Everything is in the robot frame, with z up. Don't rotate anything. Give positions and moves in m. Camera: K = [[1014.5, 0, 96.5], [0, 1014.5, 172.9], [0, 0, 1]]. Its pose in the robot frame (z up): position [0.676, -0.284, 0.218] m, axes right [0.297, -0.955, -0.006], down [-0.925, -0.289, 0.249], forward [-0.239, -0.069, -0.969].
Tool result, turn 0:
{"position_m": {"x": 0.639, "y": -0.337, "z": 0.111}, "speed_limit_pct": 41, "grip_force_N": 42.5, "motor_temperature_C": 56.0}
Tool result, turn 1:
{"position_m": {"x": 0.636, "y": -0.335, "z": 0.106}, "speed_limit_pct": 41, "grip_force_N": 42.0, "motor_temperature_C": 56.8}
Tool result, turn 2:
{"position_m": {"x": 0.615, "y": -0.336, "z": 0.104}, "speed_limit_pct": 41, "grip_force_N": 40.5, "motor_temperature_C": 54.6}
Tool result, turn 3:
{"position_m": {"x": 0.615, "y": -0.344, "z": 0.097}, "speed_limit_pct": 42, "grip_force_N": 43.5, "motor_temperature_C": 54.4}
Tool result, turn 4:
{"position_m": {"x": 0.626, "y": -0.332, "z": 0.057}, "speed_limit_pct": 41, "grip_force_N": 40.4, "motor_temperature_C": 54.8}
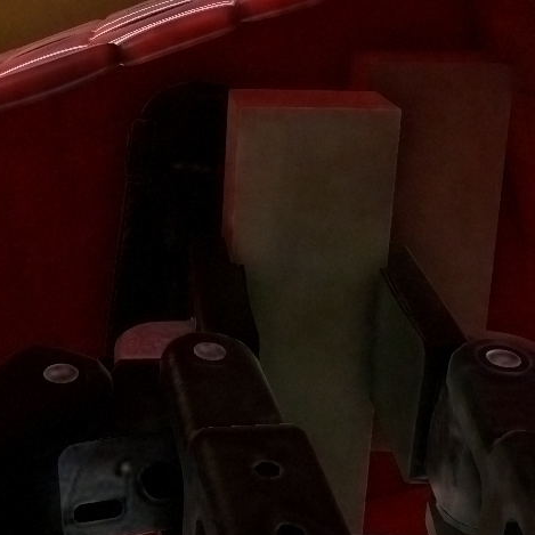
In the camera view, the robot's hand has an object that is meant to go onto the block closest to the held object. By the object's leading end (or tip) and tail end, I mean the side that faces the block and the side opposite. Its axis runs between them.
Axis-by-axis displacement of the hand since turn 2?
{"x": 0.011, "y": 0.004, "z": -0.047}
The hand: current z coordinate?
0.057 m
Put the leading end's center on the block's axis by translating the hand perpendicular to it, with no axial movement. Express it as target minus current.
{"x": 0.011, "y": -0.024, "z": 0.000}
